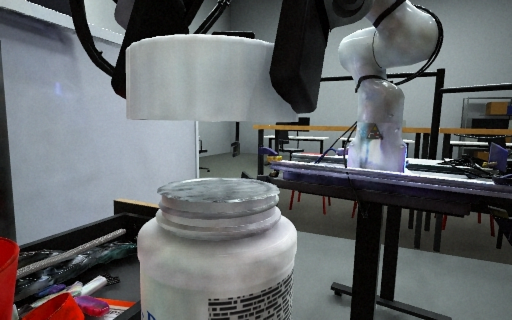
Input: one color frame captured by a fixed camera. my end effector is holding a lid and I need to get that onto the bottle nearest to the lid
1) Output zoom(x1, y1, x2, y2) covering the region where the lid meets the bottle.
zoom(60, 0, 360, 300)
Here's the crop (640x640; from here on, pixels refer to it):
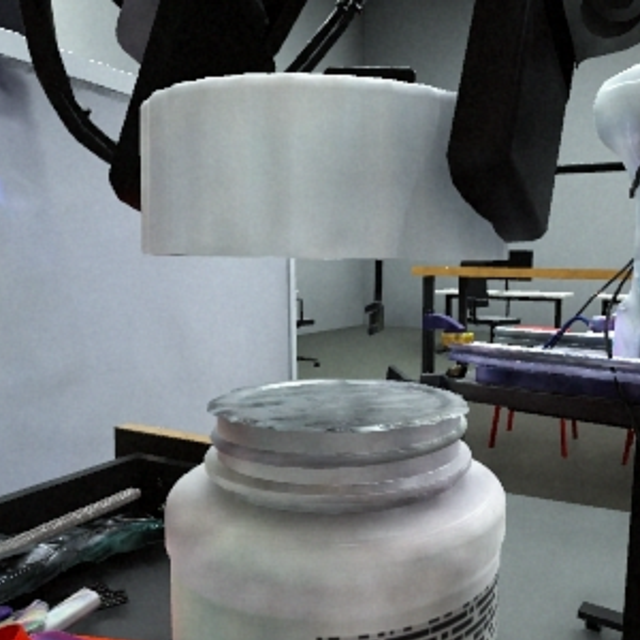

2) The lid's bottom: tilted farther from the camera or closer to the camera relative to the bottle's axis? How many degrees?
farther, 1°

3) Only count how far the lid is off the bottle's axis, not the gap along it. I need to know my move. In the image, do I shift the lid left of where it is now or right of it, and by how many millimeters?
Right of it, 2 mm

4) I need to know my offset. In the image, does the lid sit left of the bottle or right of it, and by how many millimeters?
Left of it, 2 mm
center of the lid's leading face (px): (332, 256)
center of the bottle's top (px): (342, 396)
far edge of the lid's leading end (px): (333, 255)
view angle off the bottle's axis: 78°
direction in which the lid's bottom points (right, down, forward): [-0.02, 0.99, 0.14]
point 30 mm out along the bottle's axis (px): (342, 205)
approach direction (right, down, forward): [-0.02, 0.99, 0.12]
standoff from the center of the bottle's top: 22 mm
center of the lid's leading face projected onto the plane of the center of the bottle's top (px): (331, 403)
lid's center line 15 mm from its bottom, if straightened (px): (332, 152)
